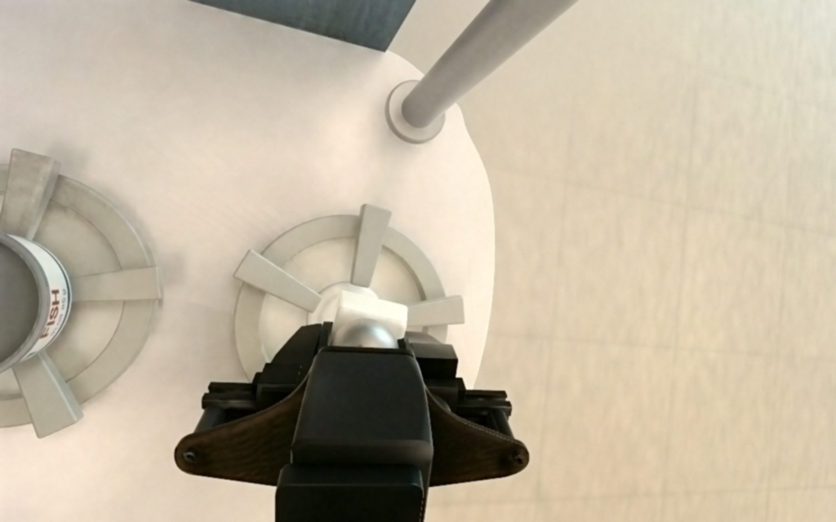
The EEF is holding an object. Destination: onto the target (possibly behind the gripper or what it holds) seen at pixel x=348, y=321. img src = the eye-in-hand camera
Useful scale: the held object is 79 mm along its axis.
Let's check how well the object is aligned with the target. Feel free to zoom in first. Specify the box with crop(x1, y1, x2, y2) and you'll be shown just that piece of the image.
crop(290, 220, 440, 370)
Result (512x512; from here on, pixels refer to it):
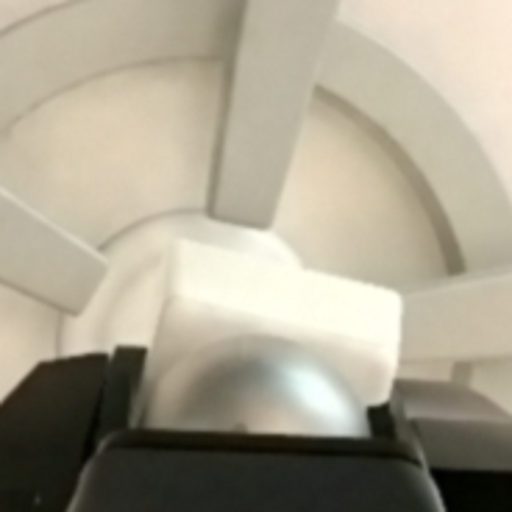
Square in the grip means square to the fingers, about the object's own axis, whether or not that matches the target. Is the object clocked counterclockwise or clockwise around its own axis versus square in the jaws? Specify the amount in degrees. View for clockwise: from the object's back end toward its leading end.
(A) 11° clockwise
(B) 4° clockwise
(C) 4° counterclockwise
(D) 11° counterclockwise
A
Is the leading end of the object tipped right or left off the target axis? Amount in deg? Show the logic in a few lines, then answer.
Leading end at x=257, y=382
30 mm back along its center line: x=256, y=408
If it were straight, that would be at x=305, y=411
The difference has a component of 48.0 px left
At about 7.51 px/mm, that's 48.0 / 7.51 = 6.4 mm
Its back end leans asin(6.4 / 30) = 12° that way, so its leading end points right
Answer: right, 12°
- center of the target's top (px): x=199, y=347
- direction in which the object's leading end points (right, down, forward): [-0.10, 0.04, 0.99]
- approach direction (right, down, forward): [-0.31, 0.02, 0.95]
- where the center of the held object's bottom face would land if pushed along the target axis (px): x=200, y=347
